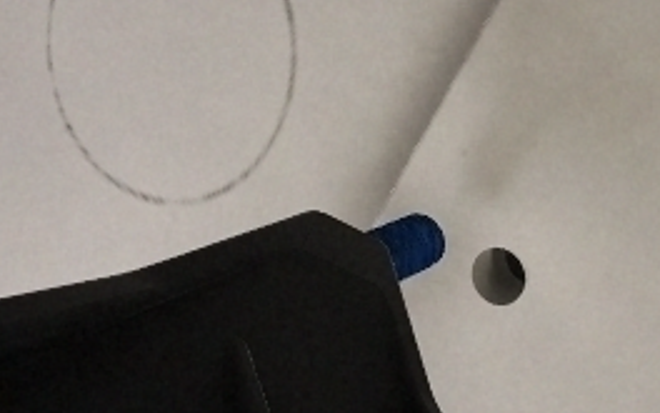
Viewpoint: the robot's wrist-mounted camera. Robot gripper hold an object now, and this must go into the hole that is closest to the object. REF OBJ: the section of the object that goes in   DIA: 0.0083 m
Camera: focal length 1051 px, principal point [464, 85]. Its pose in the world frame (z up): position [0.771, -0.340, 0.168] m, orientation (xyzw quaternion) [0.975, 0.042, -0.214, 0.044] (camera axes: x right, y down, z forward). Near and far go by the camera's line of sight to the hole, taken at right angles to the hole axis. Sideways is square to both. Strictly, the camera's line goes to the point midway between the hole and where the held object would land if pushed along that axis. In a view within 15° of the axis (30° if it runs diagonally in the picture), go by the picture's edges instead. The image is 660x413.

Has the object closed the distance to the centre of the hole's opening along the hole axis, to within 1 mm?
No
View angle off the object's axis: 34.1°
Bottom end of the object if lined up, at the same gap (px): [464, 296]

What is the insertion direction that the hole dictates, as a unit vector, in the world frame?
[0.00, 0.00, -1.00]

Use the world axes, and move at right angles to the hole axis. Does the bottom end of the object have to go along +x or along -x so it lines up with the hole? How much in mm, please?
+x, 7.6 mm
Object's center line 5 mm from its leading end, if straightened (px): [405, 247]

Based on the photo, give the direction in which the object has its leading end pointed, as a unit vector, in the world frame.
[0.06, 0.04, -1.00]
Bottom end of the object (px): [421, 240]

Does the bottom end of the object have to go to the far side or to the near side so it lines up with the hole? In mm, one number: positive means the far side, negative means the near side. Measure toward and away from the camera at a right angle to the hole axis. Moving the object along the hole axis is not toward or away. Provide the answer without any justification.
-2.4

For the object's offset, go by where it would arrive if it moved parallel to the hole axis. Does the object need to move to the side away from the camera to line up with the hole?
No
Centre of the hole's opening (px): [497, 276]
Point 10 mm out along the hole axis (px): [471, 292]
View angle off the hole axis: 27.1°
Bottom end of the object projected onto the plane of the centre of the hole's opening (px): [456, 224]

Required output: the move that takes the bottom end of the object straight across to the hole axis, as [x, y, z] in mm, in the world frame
[7.6, -7.1, 0.0]
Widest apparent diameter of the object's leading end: 56 px
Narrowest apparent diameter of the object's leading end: 46 px
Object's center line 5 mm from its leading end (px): [403, 248]
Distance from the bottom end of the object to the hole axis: 10.4 mm
